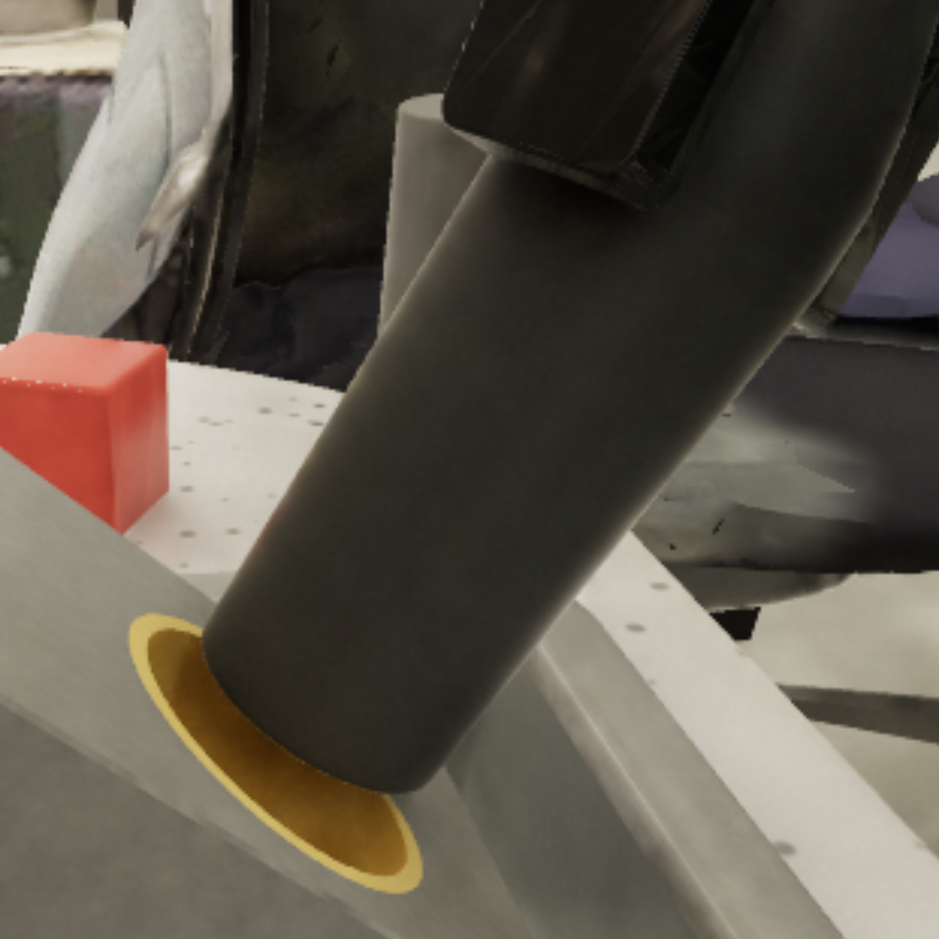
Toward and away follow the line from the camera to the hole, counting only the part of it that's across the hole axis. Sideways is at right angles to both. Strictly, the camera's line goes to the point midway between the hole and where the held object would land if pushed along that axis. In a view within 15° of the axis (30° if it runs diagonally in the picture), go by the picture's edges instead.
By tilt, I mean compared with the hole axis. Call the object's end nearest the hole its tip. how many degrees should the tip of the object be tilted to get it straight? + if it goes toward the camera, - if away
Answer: +8°

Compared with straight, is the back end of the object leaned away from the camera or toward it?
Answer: Toward the camera

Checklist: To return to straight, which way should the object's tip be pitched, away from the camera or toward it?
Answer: The tip should be pitched 8° toward the camera.

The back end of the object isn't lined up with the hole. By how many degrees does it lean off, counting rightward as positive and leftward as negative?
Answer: -7°

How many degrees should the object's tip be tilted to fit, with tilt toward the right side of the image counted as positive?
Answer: -7°

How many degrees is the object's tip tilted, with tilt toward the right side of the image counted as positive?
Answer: 7°

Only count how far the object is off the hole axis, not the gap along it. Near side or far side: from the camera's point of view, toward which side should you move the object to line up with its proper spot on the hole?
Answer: Near side

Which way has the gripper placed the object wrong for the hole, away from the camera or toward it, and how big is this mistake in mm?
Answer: Away from the camera, 11.0 mm.

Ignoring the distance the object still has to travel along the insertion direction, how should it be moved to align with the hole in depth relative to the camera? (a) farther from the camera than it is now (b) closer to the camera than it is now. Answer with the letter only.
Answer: b
